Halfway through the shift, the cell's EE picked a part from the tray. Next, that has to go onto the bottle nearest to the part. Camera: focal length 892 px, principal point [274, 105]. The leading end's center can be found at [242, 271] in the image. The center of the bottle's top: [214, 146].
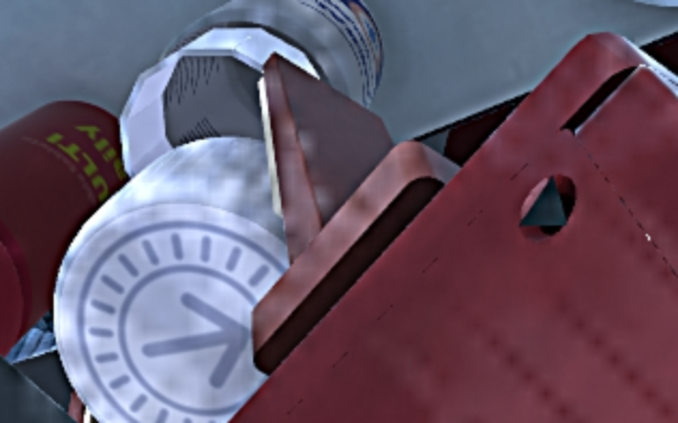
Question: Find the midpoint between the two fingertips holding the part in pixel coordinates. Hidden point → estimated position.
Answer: [232, 208]
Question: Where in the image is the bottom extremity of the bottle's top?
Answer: [216, 239]
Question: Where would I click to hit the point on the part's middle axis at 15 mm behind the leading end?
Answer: [214, 313]
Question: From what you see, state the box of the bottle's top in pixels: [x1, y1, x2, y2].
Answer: [120, 48, 313, 239]
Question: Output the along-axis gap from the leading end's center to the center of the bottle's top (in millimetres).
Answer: 30.7
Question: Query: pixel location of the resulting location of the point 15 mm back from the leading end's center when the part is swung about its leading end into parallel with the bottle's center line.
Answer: [214, 315]
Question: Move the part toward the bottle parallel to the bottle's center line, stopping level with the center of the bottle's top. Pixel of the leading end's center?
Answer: [284, 202]
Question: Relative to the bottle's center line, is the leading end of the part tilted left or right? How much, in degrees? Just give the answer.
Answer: 0°
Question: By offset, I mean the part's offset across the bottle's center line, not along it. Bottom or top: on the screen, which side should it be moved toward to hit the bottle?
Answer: top
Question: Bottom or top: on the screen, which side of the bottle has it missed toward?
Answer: bottom
